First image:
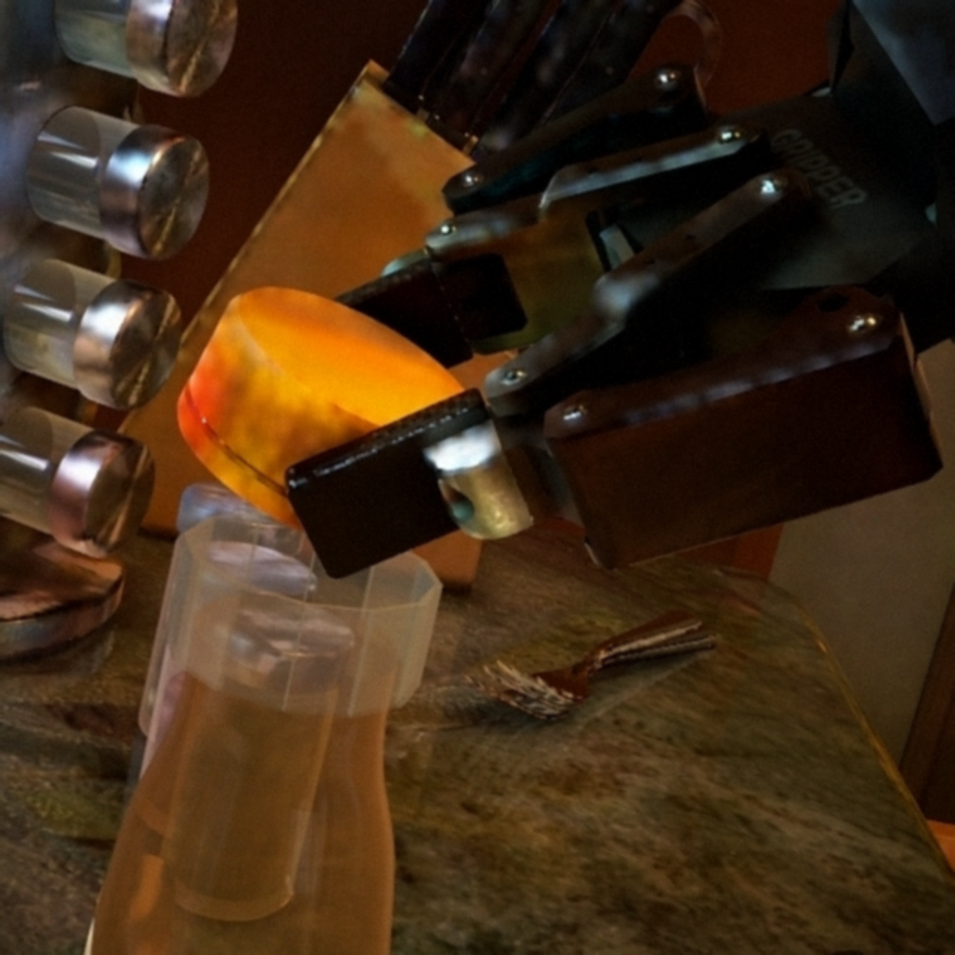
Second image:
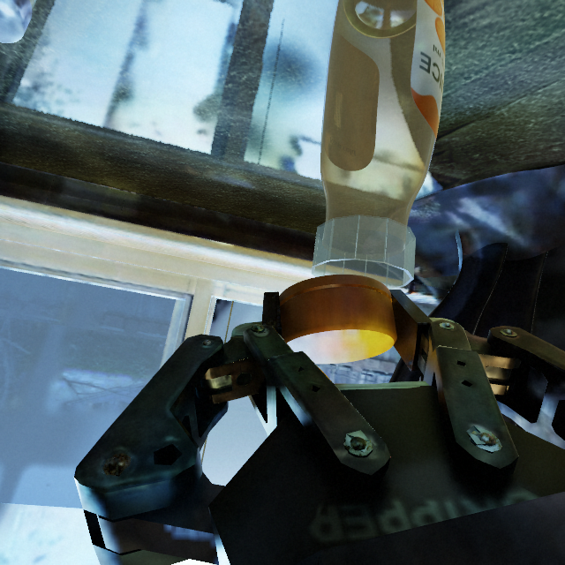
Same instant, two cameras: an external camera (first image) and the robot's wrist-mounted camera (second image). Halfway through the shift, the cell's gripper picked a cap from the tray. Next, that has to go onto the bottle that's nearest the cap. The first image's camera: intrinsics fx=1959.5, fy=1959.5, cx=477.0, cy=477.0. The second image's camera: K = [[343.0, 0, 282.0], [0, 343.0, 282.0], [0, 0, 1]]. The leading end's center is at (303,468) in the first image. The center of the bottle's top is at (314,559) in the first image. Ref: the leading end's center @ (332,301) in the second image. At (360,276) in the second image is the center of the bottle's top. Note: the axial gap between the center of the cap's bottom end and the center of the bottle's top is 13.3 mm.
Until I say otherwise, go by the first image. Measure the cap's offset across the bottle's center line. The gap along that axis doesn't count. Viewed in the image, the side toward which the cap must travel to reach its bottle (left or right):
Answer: Right
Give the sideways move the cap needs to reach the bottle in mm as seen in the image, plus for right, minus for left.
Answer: +5.3 mm
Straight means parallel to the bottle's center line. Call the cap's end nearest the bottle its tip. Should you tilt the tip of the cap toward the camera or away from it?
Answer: toward
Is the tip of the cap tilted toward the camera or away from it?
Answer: away
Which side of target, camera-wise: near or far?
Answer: Far.
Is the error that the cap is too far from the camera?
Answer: Yes
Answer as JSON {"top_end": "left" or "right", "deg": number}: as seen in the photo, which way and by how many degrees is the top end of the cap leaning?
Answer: {"top_end": "right", "deg": 15.7}
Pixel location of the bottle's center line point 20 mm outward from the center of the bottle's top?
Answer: (335,456)
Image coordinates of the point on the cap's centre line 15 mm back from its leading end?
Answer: (339,402)
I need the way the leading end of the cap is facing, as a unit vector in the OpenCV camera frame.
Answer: [-0.47, 0.81, 0.35]
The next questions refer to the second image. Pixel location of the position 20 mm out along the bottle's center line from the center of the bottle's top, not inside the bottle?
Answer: (356,317)
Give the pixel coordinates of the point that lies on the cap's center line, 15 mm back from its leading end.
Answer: (335,330)
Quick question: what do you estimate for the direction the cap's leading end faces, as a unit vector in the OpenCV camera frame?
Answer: [-0.03, -0.87, 0.49]
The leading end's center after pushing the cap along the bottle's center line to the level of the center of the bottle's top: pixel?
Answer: (334,274)
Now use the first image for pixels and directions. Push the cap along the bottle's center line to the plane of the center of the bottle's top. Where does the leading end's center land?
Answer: (289,534)
